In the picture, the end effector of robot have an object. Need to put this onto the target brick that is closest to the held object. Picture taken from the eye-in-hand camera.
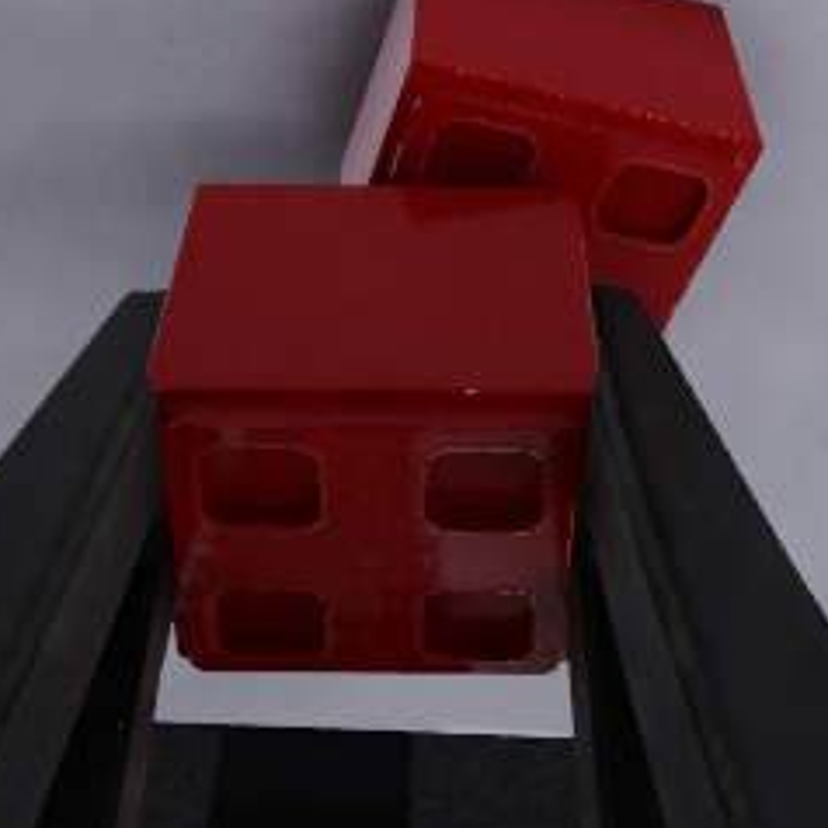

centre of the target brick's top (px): (535, 249)
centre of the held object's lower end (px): (386, 319)
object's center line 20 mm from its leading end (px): (373, 547)
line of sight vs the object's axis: 49°
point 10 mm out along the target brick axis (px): (541, 347)
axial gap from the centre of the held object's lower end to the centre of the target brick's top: 3.1 mm
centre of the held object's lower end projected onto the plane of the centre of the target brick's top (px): (388, 290)
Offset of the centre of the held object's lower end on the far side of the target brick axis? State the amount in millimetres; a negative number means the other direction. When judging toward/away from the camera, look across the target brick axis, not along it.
5.4
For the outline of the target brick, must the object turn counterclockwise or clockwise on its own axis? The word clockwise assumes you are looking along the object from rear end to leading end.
clockwise
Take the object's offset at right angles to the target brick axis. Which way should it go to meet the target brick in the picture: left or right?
Right
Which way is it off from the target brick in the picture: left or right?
Left
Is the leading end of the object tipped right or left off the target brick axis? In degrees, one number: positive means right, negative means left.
-1
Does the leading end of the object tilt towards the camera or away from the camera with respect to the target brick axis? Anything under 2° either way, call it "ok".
ok
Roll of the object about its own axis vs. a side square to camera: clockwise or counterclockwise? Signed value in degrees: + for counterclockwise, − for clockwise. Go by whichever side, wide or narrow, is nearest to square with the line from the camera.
3
